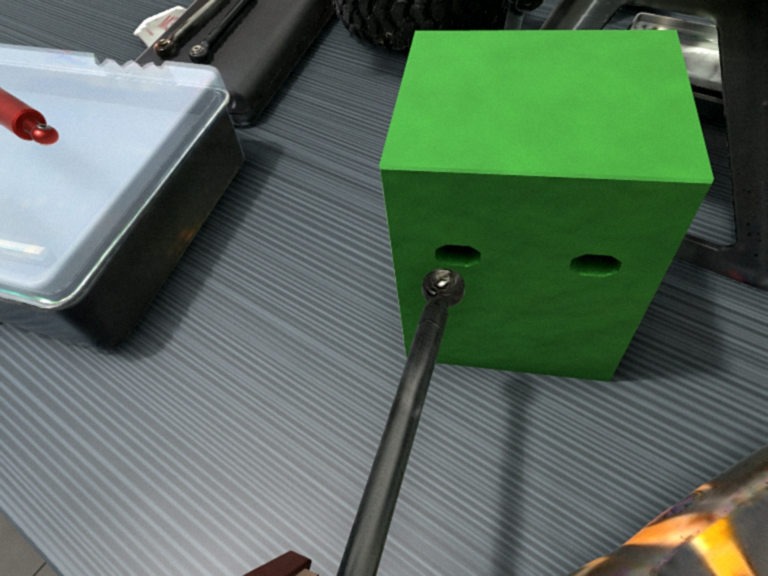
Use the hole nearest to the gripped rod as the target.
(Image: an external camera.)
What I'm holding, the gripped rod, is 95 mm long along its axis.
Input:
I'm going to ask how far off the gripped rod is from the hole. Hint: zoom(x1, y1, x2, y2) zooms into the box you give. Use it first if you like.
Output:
zoom(360, 170, 590, 400)
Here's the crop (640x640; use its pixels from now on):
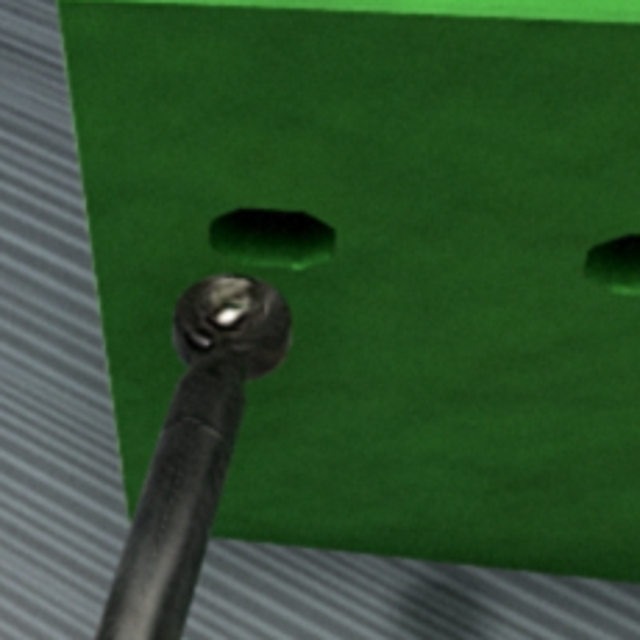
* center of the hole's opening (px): (272, 238)
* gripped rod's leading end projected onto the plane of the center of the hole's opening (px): (251, 229)
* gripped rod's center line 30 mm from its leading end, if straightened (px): (198, 618)
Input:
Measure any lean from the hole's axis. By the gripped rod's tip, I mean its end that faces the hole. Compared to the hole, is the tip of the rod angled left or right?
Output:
Right.
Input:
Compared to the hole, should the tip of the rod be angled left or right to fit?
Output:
Left.
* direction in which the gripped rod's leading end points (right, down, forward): [0.29, -0.69, 0.66]
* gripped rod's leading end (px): (243, 287)
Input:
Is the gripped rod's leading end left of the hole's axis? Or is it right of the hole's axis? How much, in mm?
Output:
left, 1.8 mm
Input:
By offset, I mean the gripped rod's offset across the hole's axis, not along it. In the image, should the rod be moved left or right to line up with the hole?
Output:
Right
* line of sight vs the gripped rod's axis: 45 deg
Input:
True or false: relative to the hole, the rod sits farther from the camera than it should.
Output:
False
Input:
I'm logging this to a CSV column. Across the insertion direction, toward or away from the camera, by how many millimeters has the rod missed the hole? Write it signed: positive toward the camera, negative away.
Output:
0.9
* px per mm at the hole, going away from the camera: 7.5
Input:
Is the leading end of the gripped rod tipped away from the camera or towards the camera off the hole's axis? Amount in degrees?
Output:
away, 8 deg
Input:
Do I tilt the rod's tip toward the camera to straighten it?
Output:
Yes.
